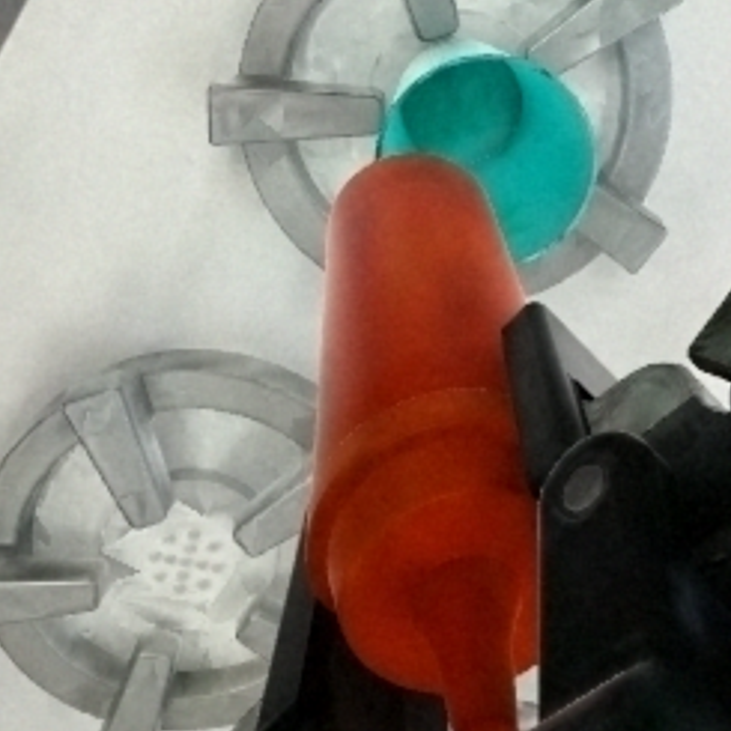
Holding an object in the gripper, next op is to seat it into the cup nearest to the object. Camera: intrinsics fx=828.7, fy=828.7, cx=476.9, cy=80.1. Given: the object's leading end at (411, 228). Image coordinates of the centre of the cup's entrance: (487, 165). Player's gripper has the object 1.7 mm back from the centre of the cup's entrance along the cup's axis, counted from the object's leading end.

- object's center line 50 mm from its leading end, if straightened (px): (419, 340)
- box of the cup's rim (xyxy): [381, 59, 592, 264]
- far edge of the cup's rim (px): (508, 263)
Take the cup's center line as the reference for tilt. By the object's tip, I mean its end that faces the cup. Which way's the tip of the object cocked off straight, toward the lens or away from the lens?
Toward
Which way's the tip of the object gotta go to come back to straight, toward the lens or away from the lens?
Away
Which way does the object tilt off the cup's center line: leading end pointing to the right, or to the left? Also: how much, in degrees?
left, 1°
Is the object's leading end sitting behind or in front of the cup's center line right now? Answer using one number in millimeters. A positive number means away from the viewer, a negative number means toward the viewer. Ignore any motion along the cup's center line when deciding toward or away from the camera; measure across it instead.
10
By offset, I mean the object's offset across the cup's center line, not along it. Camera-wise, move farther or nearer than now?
Nearer
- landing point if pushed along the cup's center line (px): (411, 226)
